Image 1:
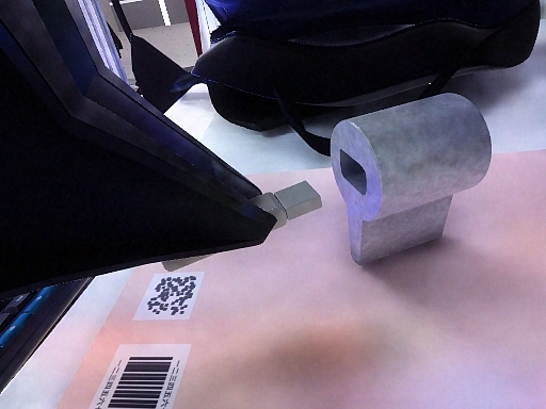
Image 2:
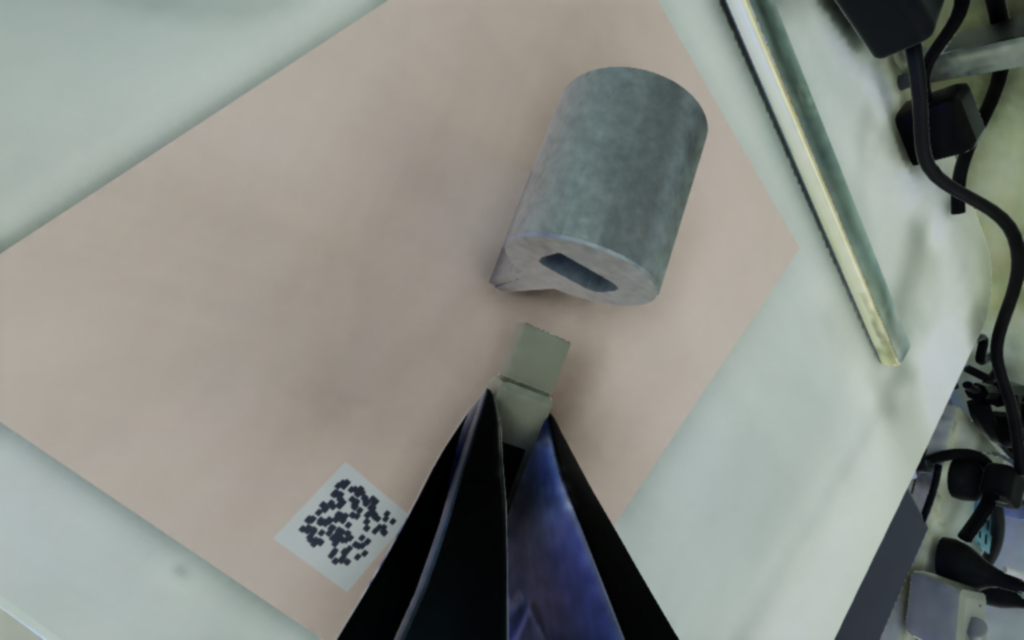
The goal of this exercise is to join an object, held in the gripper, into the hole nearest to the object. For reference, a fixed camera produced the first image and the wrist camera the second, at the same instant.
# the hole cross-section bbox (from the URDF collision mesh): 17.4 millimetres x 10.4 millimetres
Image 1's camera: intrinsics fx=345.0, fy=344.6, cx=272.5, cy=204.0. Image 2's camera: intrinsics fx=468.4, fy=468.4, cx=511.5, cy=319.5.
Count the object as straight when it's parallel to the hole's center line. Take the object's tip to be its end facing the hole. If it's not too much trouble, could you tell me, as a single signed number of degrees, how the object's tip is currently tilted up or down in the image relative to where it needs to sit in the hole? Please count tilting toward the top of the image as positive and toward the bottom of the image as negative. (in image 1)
+5°

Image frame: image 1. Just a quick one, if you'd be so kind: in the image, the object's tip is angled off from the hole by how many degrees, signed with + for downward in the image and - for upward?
-5°

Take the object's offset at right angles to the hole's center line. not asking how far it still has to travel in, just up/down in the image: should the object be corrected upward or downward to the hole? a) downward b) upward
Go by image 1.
b

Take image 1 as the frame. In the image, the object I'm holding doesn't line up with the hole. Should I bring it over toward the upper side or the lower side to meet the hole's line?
upper

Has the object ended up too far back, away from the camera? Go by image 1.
Yes

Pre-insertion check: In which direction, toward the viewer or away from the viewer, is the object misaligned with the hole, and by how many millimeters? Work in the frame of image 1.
Away from the viewer, 3.1 mm

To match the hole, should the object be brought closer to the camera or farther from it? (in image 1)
Closer

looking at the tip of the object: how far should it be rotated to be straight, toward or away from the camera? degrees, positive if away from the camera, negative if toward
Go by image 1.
+2°

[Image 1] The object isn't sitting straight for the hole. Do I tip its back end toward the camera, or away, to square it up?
Toward

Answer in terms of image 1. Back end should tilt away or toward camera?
toward
